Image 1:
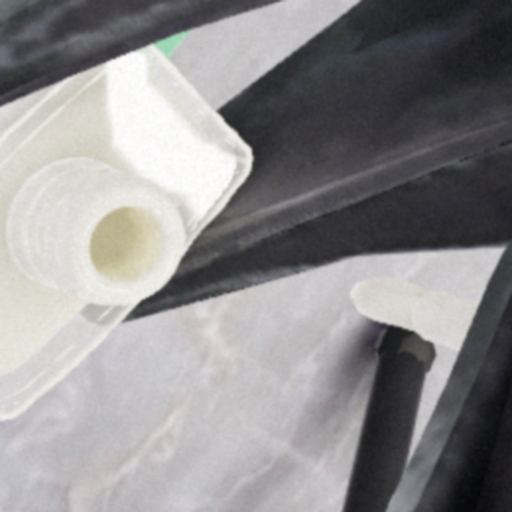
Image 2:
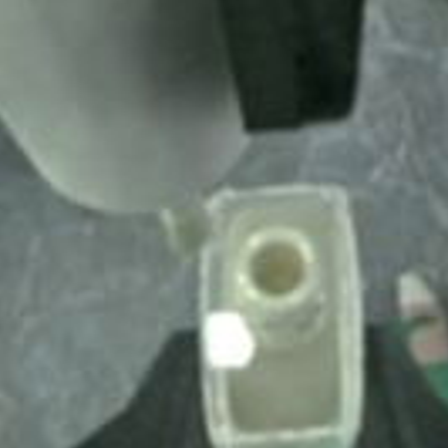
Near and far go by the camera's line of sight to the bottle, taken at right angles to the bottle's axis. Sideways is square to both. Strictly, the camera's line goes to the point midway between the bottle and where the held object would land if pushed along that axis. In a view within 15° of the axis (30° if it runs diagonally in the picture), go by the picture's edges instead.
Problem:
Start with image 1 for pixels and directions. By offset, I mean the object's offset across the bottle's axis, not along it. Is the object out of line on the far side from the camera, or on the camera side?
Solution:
On the far side from the camera, 9 mm.
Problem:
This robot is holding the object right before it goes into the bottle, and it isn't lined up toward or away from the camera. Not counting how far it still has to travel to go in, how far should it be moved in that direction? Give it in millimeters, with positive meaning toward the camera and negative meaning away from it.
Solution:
+9 mm
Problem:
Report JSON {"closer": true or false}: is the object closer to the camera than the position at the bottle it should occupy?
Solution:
{"closer": false}
